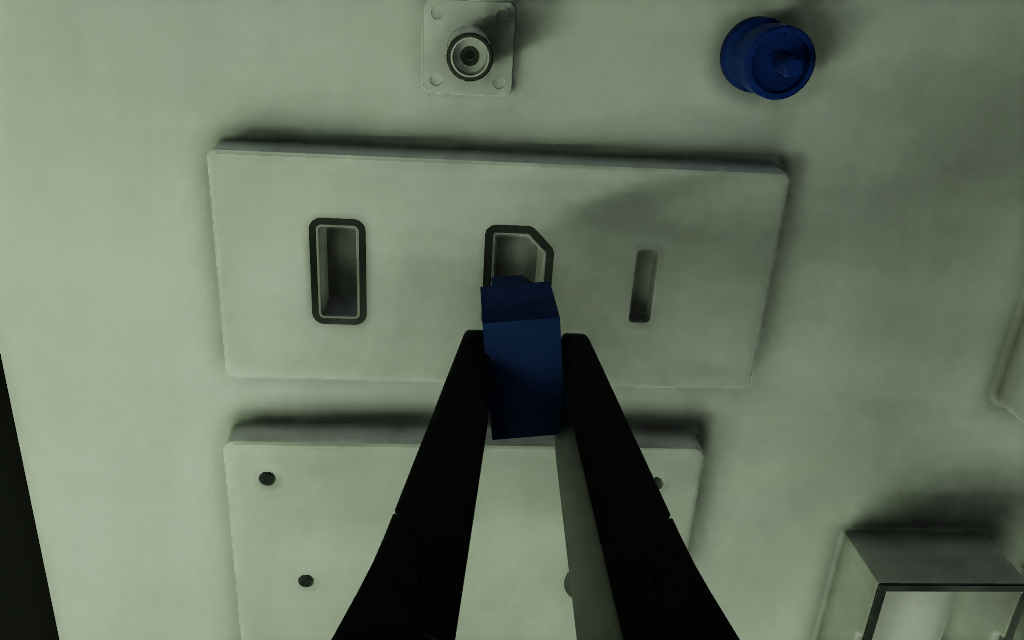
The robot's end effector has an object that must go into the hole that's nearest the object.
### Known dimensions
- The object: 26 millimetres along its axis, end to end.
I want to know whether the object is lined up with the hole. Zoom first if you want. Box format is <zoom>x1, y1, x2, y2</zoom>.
<zoom>400, 220, 630, 450</zoom>
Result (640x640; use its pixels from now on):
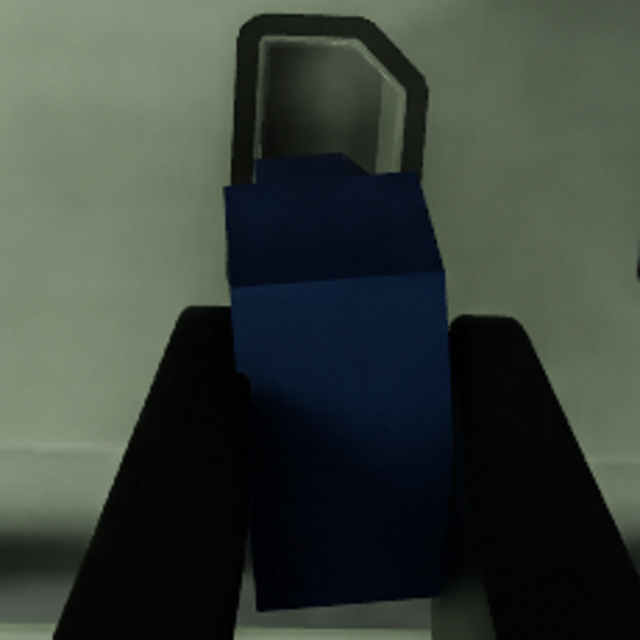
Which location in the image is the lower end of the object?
(321, 269)
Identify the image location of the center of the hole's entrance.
(327, 162)
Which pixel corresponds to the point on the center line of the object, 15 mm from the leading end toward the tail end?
(335, 364)
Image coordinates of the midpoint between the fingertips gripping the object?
(324, 347)
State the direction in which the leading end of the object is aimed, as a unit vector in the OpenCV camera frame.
[-0.06, -0.40, 0.92]
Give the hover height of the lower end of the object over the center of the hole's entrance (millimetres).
19.0
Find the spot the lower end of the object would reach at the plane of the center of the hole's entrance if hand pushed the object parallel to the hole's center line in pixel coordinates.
(304, 168)
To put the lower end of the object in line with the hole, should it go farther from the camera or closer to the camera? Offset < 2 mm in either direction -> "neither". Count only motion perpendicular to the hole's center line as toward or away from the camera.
neither
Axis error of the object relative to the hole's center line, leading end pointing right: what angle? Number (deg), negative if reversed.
0.2
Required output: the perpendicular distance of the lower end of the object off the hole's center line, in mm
1.8
